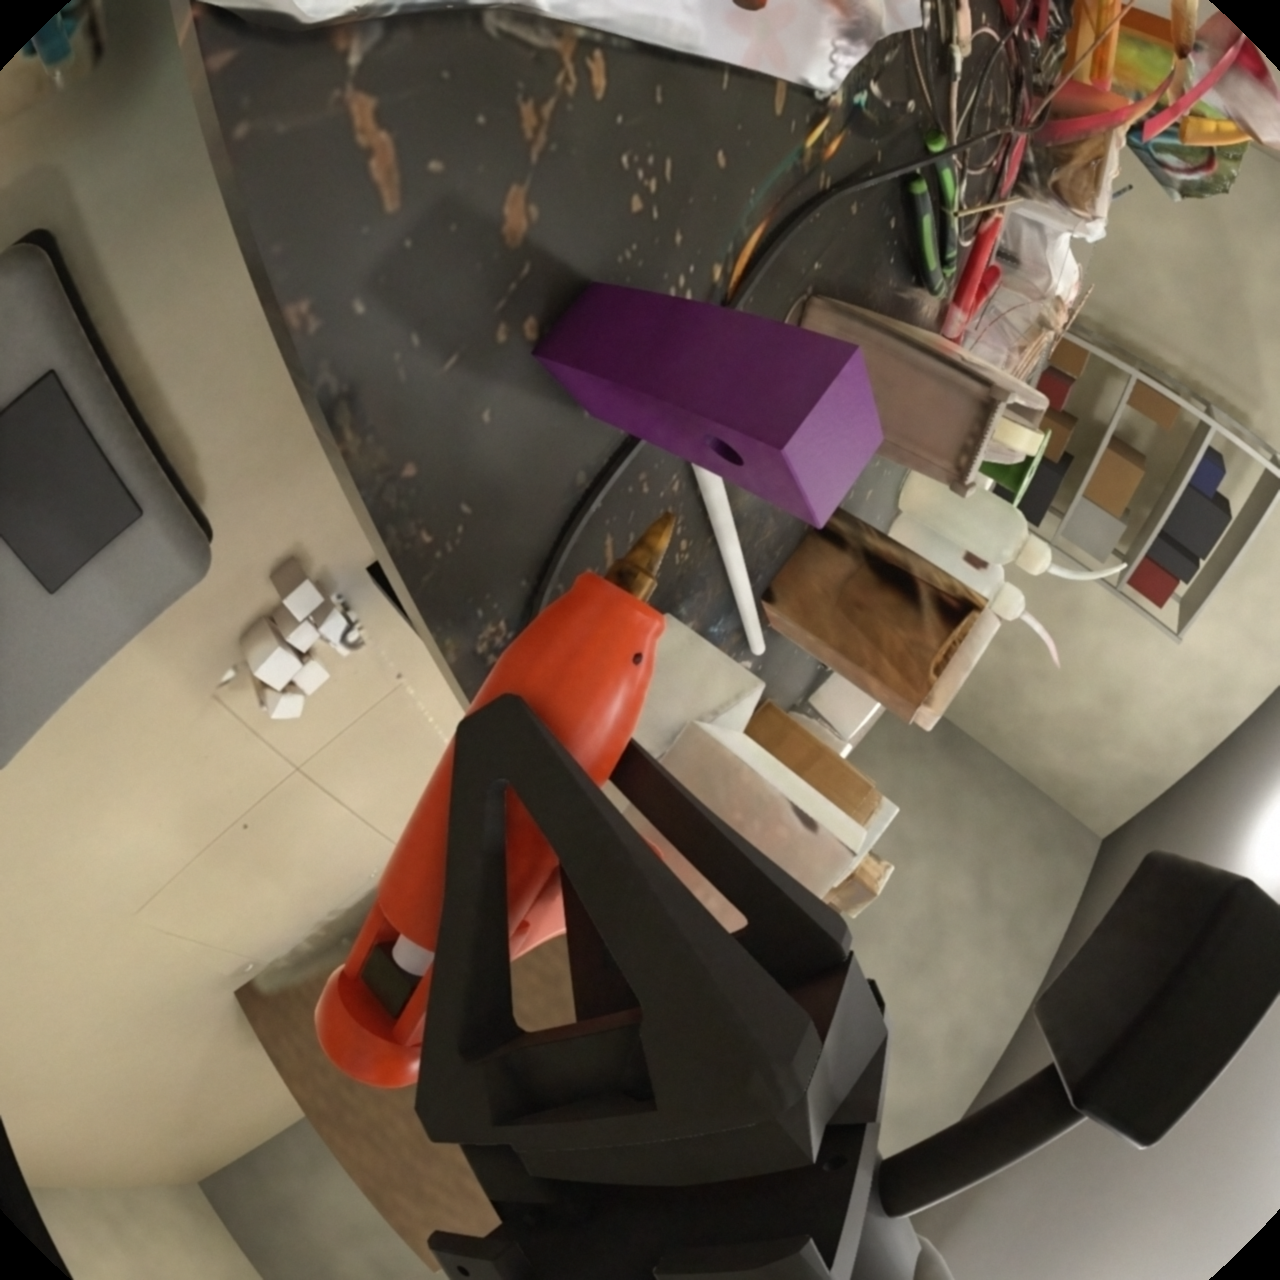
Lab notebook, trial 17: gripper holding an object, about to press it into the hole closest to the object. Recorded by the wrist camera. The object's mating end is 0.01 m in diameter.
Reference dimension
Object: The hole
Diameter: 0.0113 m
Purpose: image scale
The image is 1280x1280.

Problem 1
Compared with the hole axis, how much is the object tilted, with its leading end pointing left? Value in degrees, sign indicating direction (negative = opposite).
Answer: +6

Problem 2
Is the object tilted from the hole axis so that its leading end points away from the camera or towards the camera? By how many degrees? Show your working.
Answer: If it were straight, the object would be seen about 82° from end-on
It's seen about 79° from end-on
Its back end leans 82 - 79 = 3° towards the camera, so its leading end points away from the camera
Answer: away, 3 degrees

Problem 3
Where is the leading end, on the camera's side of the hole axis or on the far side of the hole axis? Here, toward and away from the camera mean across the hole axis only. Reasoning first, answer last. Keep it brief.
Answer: Leading end at [670, 514], hole at [723, 450]
Gap along the axis ≈ 20.6 mm
Pushed straight in, it lands at [728, 438]
Its miss has a component of 11.9 px towards the camera
Scale that way ≈ 1.31 px/mm
Offset = 11.9 / 1.31 = 9.1 mm
Answer: camera's side

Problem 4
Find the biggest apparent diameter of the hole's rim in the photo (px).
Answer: 50 px

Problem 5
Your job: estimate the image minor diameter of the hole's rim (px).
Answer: 14 px

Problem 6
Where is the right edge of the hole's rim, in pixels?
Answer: [743, 465]

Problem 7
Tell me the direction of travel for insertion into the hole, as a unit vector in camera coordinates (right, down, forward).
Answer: [0.60, -0.80, -0.06]

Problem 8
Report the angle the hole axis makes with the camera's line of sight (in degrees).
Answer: 74 degrees

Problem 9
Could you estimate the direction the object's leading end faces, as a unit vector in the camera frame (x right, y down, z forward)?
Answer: [0.51, -0.86, -0.01]

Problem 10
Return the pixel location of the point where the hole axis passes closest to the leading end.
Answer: [669, 520]

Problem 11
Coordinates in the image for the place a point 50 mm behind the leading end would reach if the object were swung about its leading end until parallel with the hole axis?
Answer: [529, 706]

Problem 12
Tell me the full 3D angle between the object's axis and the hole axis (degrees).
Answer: 7 degrees

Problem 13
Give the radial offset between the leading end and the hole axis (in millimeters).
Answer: 9.2 mm
